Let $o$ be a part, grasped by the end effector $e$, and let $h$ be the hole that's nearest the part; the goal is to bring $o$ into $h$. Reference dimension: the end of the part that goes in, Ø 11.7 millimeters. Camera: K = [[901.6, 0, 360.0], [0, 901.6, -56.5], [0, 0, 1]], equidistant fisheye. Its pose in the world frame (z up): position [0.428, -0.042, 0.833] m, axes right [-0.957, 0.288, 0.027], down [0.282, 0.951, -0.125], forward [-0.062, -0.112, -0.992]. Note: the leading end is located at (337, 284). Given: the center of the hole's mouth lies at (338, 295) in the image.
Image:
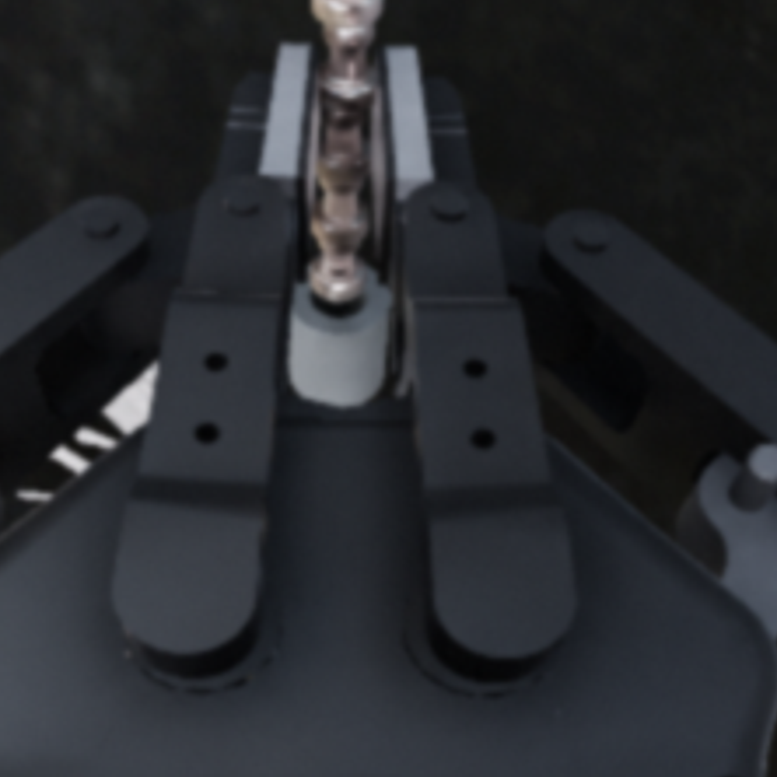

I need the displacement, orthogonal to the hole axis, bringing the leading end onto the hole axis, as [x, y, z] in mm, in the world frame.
[-0.6, -0.8, -1.4]

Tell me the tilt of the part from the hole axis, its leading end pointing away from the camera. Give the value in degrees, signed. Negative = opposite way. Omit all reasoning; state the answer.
-1

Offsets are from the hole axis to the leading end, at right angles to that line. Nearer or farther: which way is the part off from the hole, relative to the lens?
Nearer

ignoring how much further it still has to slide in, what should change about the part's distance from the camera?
make it farther

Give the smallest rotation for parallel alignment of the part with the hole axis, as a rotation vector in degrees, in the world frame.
[-1, 0, 0]

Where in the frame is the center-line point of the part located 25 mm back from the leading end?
(340, 195)

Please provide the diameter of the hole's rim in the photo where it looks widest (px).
58 px

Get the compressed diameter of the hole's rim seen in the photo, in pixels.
43 px

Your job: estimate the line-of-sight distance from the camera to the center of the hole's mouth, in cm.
19.5 cm

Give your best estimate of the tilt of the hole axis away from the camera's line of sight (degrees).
41°

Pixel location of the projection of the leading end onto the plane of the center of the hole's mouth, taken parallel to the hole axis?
(337, 301)

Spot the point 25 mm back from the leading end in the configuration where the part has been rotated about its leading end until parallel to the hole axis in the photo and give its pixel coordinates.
(340, 197)
